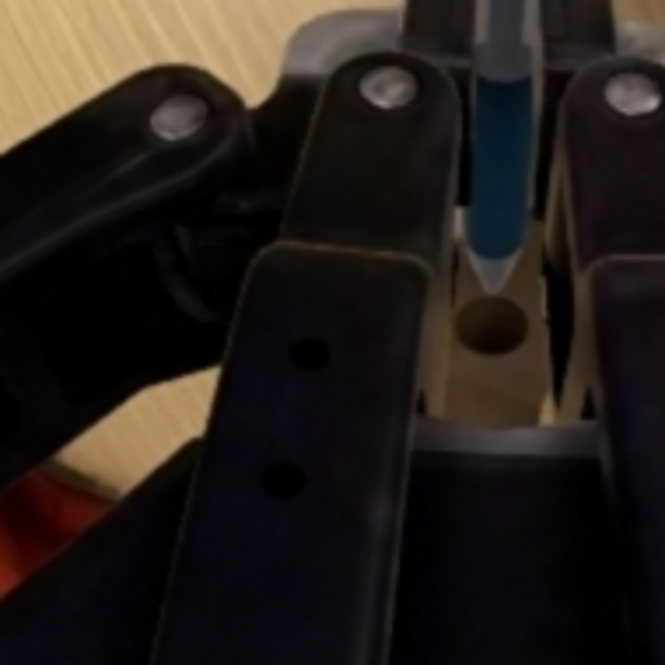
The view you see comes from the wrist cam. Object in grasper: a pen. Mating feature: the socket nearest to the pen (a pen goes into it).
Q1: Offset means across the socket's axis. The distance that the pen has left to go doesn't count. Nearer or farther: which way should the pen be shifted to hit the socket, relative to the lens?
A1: Nearer

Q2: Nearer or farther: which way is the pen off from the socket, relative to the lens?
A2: Farther
